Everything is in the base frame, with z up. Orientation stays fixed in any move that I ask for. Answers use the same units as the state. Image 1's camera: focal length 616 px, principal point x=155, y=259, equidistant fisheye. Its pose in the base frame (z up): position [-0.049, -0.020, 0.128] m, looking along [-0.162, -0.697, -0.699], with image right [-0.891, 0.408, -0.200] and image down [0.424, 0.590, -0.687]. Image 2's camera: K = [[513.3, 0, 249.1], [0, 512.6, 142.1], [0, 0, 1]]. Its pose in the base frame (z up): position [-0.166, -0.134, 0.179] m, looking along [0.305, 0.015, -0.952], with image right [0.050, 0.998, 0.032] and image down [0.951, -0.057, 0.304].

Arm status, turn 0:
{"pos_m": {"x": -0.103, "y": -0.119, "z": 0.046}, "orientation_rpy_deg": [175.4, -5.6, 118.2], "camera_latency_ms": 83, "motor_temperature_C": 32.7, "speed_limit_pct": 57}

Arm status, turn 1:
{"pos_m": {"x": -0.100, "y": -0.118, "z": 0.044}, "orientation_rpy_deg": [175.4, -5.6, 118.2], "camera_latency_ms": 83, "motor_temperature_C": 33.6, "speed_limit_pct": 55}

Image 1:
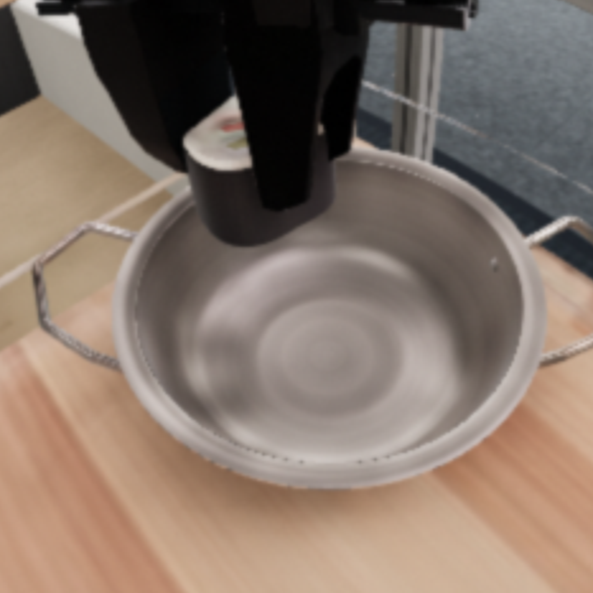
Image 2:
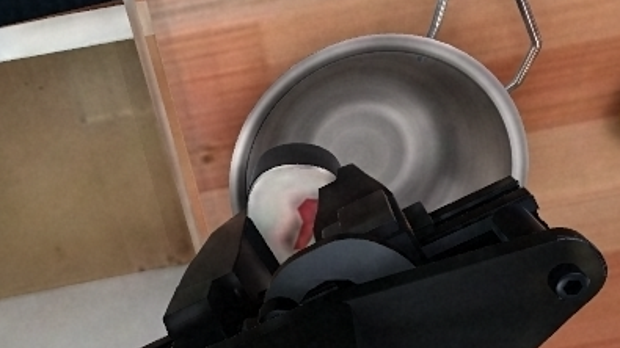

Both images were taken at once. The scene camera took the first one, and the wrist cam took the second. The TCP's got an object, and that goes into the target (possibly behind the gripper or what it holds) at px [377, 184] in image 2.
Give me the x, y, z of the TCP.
{"x": -0.100, "y": -0.118, "z": 0.044}
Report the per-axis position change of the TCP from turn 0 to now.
{"x": 0.003, "y": 0.001, "z": -0.002}
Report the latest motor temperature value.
33.6 C
